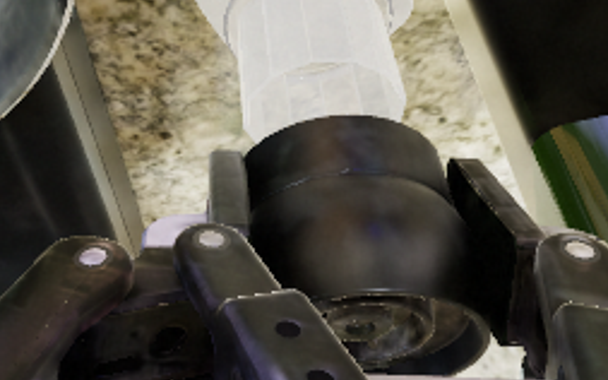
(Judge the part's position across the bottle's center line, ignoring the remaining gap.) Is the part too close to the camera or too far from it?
Too close
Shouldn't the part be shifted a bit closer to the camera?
No
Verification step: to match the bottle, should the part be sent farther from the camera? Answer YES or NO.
YES
